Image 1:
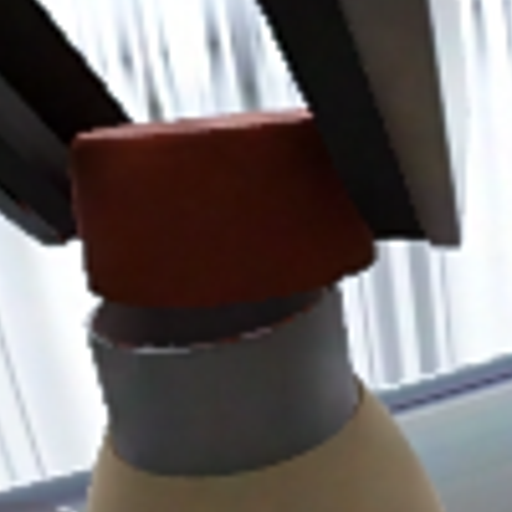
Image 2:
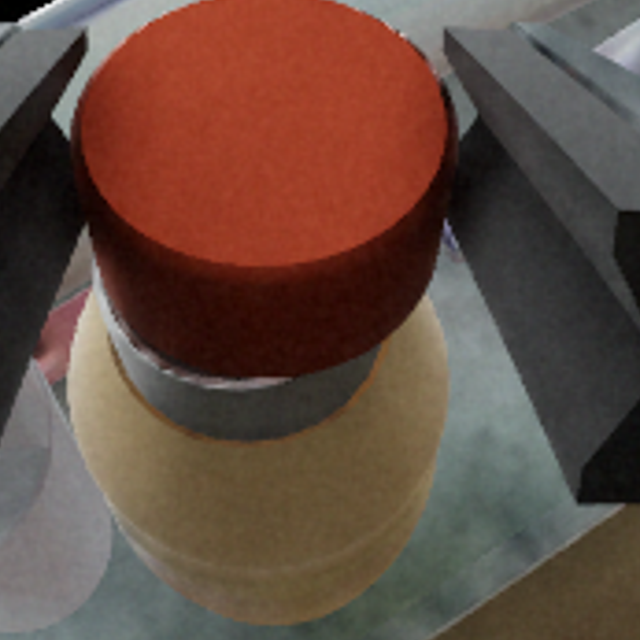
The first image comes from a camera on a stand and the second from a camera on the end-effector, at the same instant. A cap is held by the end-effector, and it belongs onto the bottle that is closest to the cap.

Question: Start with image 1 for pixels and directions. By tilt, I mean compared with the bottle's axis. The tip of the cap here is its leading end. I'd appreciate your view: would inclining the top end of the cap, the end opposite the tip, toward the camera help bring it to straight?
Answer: Yes
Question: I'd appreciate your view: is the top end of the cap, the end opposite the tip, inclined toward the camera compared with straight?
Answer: No
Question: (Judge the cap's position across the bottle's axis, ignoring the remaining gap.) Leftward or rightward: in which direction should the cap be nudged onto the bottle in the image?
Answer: Leftward
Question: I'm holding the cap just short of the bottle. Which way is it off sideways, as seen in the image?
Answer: Right.
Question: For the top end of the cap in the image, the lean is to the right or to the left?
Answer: right
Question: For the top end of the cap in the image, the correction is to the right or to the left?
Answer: left
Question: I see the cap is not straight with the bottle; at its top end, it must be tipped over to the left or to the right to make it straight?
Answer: It must be tipped to the left.
